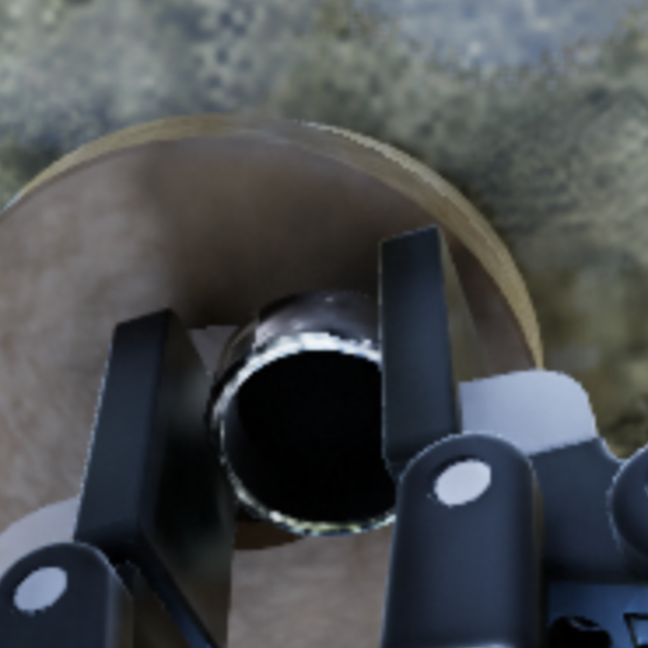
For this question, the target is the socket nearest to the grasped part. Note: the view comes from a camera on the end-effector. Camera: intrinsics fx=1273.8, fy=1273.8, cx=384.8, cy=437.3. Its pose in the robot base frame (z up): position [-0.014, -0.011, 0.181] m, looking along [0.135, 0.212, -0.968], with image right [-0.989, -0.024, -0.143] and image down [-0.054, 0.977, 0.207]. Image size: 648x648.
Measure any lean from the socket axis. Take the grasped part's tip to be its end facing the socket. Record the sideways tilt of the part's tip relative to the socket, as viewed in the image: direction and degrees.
Left, 3°
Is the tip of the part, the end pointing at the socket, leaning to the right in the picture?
No
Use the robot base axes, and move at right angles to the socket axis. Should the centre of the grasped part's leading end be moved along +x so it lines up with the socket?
yes
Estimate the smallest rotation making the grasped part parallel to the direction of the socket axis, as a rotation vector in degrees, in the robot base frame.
[3, 2, 0]
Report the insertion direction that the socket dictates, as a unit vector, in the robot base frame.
[0.09, -0.30, -0.95]
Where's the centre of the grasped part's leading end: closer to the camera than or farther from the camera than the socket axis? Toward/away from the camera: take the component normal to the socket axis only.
closer
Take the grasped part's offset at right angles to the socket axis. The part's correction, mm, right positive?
-10.1 mm
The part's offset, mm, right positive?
10.1 mm
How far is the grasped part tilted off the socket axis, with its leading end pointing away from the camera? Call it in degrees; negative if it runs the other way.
-2
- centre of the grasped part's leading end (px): (329, 391)
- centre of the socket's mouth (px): (233, 444)
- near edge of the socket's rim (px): (259, 331)
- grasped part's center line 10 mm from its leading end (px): (325, 435)
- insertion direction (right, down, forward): [0.05, -0.50, 0.87]
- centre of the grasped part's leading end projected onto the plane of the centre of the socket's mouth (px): (331, 381)
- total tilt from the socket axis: 3 deg
